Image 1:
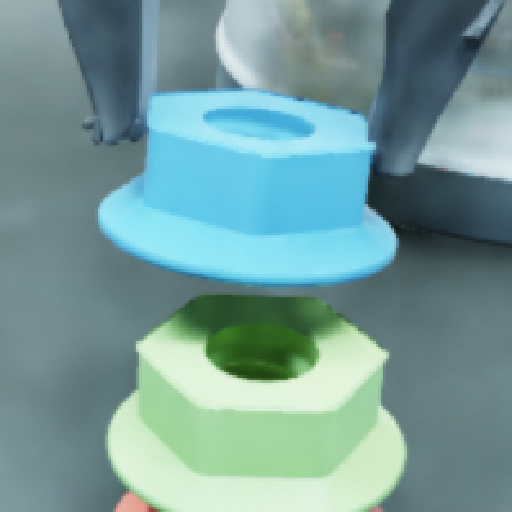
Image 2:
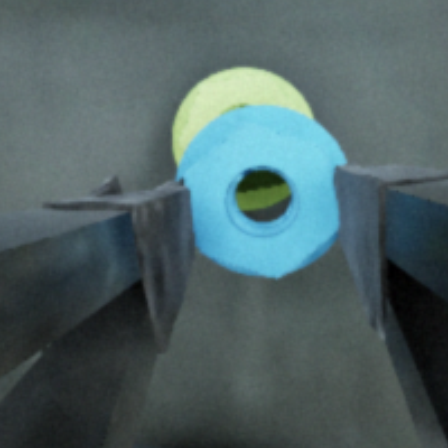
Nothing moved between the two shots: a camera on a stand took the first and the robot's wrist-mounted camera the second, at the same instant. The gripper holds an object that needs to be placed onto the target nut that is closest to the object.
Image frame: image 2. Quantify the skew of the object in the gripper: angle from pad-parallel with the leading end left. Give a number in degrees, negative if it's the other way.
0
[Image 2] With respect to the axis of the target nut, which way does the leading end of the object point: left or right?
right
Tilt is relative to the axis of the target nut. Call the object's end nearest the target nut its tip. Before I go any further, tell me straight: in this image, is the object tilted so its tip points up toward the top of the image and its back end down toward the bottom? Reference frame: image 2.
Yes
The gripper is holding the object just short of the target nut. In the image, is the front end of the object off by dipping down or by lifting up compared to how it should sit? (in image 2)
up
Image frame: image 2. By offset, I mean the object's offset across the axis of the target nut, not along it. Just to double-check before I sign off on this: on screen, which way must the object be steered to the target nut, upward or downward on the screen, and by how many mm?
Upward, 12.4 mm
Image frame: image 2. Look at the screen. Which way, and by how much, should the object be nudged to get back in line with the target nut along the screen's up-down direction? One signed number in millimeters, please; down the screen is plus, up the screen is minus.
-12.4 mm
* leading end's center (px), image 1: [247, 235]
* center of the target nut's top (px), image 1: [262, 349]
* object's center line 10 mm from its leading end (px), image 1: [256, 149]
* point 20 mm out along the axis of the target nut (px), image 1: [273, 180]
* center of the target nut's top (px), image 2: [243, 133]
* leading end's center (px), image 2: [263, 191]
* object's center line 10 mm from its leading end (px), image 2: [262, 199]
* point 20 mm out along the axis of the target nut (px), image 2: [241, 121]
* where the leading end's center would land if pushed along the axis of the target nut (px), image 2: [262, 191]
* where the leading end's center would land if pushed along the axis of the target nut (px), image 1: [244, 293]
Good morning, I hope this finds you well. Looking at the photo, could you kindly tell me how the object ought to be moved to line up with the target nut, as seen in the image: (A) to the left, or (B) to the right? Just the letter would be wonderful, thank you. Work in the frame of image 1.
B
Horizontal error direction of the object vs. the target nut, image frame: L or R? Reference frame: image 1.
L
